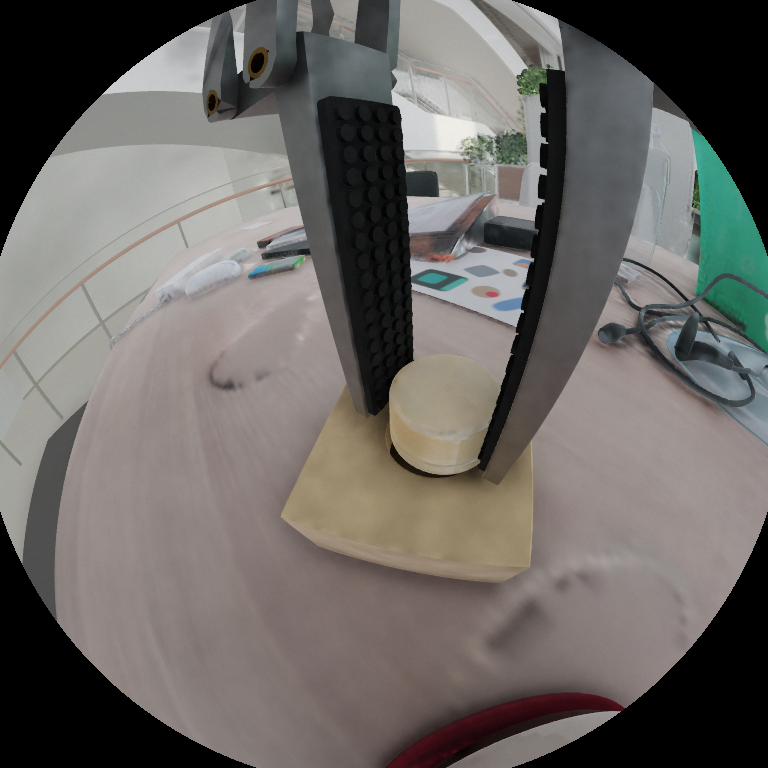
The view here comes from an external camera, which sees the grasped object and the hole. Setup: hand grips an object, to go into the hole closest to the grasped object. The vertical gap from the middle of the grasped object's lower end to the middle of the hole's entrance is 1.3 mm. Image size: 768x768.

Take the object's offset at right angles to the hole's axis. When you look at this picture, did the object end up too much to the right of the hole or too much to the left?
right

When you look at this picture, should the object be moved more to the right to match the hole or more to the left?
left

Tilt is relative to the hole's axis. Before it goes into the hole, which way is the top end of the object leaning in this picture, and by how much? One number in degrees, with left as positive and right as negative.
-4°

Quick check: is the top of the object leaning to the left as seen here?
No.

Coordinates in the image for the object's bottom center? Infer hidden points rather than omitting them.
[442, 429]

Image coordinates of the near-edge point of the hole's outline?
[436, 477]

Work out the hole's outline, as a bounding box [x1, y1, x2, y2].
[385, 393, 489, 477]

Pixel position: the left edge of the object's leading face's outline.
[390, 427]

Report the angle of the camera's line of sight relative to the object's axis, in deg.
37°

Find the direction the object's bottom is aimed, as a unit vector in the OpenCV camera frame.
[0.08, 0.72, 0.69]

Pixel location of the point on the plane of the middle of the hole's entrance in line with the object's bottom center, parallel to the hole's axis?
[442, 432]

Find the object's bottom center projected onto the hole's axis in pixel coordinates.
[437, 428]
